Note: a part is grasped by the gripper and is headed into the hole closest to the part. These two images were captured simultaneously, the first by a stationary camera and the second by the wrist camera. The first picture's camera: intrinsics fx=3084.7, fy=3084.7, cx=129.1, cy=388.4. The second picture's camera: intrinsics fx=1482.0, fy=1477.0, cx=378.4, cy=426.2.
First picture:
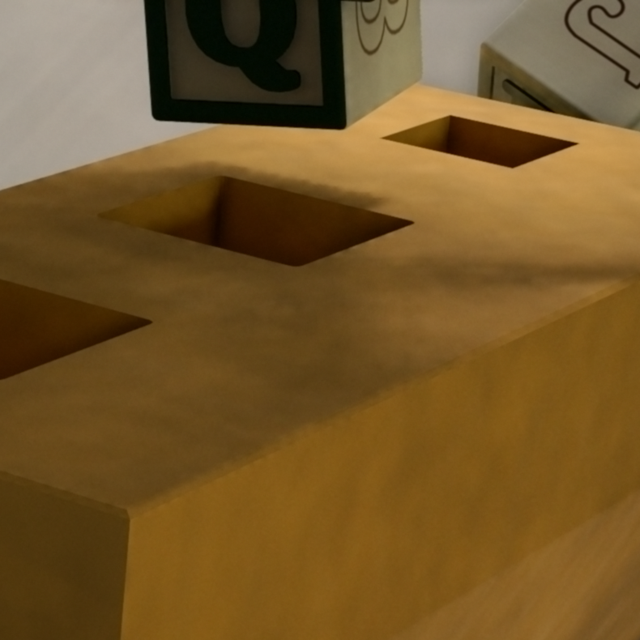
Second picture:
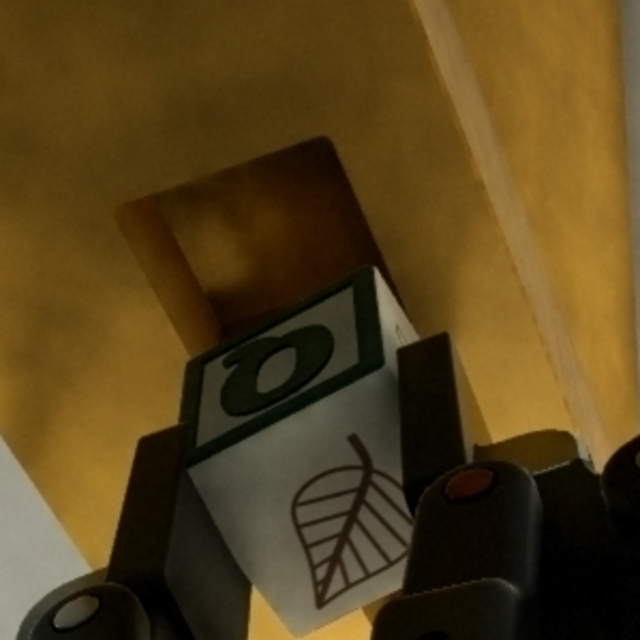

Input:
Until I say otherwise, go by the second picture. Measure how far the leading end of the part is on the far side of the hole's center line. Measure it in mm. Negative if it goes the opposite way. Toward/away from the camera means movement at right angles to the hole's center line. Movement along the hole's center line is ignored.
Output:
10
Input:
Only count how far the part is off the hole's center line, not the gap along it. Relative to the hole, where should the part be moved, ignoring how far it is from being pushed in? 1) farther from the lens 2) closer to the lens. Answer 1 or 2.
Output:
2
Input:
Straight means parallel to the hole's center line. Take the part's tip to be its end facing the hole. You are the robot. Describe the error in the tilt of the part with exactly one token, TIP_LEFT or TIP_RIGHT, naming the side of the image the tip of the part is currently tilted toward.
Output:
TIP_LEFT
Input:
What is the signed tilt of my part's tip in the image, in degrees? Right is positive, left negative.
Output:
-4°
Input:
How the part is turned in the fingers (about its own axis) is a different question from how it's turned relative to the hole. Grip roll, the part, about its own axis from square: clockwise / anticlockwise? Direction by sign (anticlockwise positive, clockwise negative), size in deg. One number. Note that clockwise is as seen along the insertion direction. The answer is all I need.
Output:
9
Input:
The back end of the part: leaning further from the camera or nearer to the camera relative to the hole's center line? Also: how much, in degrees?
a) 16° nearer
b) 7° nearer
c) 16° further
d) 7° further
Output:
b
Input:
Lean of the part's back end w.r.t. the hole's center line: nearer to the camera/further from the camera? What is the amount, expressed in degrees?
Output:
7° nearer
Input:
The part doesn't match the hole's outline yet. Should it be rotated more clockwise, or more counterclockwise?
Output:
It should be rotated more clockwise.
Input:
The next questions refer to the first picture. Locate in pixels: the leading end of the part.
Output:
(289, 101)
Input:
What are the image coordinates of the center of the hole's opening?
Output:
(256, 218)
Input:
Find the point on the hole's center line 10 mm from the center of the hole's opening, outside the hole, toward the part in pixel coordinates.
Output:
(263, 149)
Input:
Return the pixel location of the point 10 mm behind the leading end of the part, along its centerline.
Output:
(285, 33)
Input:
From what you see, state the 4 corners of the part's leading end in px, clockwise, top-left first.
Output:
(149, 122), (235, 72), (425, 80), (347, 132)
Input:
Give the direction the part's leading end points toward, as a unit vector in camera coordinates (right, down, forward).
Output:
[0.07, 0.94, 0.32]
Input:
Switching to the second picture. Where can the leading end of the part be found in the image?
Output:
(331, 393)
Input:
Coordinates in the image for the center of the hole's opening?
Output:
(264, 269)
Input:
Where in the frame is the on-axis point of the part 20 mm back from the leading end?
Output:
(335, 468)
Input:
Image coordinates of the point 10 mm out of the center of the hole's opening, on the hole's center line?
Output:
(258, 307)
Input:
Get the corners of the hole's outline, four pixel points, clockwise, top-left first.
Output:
(107, 209), (327, 133), (414, 327), (208, 390)
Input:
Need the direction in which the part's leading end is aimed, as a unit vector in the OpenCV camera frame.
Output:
[-0.05, -0.50, 0.86]
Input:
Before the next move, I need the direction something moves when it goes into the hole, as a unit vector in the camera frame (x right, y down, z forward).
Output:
[0.03, -0.60, 0.80]
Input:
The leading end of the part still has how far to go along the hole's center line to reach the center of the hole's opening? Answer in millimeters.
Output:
14 mm
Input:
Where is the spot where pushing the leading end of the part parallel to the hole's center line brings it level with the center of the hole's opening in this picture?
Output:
(336, 340)
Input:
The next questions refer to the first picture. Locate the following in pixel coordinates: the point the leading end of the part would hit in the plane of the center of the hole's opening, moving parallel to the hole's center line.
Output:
(280, 193)
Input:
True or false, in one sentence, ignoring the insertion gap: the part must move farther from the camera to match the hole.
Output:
False, it must not move farther from the camera.
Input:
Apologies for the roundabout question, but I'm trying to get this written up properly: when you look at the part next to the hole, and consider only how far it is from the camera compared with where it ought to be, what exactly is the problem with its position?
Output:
It's too far from the camera
